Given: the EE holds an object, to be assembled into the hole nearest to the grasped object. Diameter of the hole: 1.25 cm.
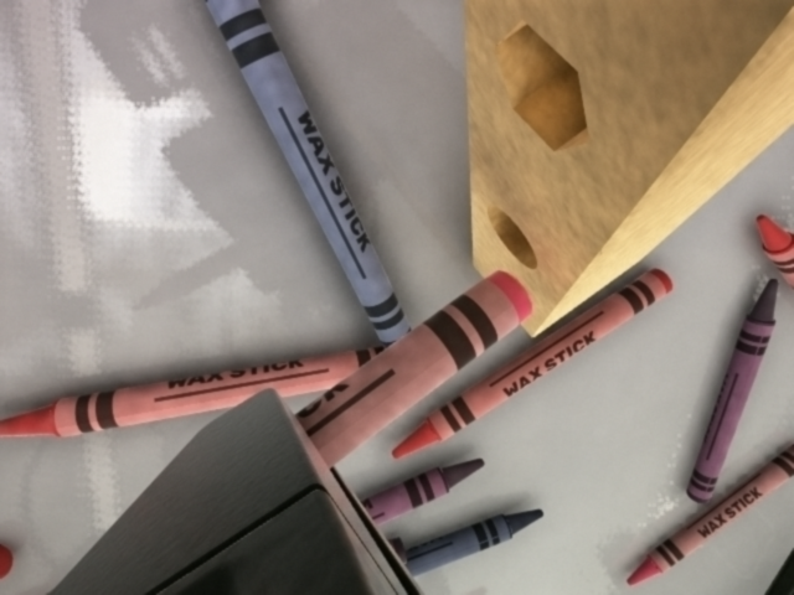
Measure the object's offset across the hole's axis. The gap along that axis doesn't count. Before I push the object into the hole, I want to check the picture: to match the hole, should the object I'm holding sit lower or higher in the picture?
higher
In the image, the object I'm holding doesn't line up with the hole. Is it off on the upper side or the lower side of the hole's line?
lower
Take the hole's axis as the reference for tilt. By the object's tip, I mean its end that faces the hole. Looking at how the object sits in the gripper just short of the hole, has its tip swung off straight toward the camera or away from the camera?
Its tip has swung 11° away from the camera.
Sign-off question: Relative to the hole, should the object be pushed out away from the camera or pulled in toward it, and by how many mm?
Out away from the camera, 7 mm
